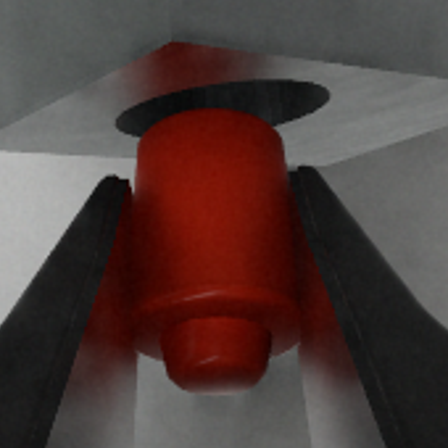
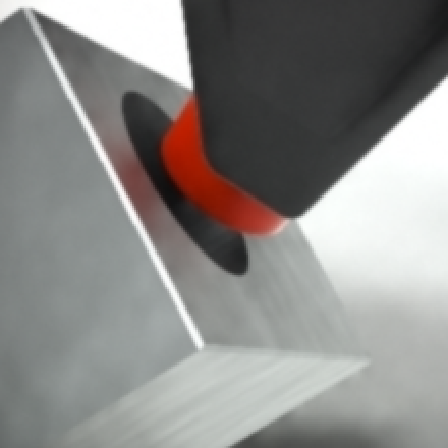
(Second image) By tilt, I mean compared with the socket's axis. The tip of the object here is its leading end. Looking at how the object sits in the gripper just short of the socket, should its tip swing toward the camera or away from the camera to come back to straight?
Its tip should swing 14° toward the camera.

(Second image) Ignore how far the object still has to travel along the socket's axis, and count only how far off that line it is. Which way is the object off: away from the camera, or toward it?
toward

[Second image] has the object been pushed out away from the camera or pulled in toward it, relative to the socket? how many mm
pulled in toward the camera, 1.1 mm

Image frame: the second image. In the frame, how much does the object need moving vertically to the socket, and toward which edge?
2.3 mm, toward the top edge

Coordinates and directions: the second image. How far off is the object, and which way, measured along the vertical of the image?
2.3 mm toward the bottom

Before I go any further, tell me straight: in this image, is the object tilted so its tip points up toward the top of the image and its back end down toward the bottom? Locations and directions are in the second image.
No

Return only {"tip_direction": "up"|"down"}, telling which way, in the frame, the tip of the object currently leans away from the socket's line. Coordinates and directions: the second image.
{"tip_direction": "down"}

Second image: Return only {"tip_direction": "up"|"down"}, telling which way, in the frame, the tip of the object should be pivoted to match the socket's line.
{"tip_direction": "up"}
